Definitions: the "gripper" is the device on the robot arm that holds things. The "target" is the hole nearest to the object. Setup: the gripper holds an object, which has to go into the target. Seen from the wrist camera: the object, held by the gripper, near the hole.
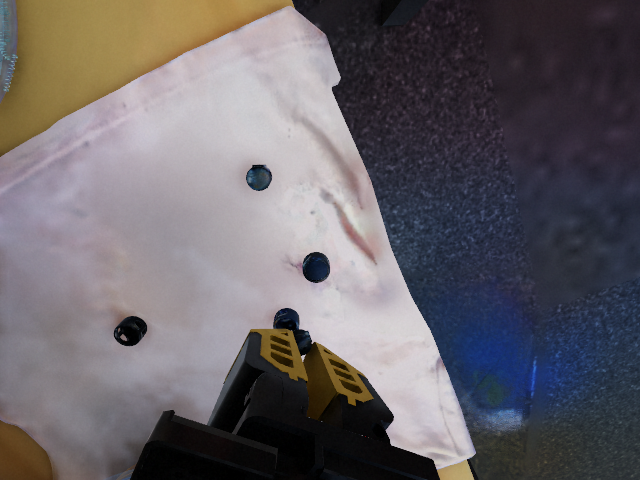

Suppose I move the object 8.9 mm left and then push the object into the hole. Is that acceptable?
No. Swing the object's tail end 4.1° left and 10.8° to the far side, pivoting on its leading end. Then make that move, and push it straight in.
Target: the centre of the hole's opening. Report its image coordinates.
(286, 327)
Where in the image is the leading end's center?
(299, 339)
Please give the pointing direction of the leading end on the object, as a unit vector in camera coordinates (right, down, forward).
[-0.12, -0.17, 0.98]
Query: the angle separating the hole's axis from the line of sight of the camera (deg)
35.7°
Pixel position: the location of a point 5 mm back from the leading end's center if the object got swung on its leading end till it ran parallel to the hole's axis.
(299, 345)
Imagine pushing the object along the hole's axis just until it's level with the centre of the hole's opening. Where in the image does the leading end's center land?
(300, 328)
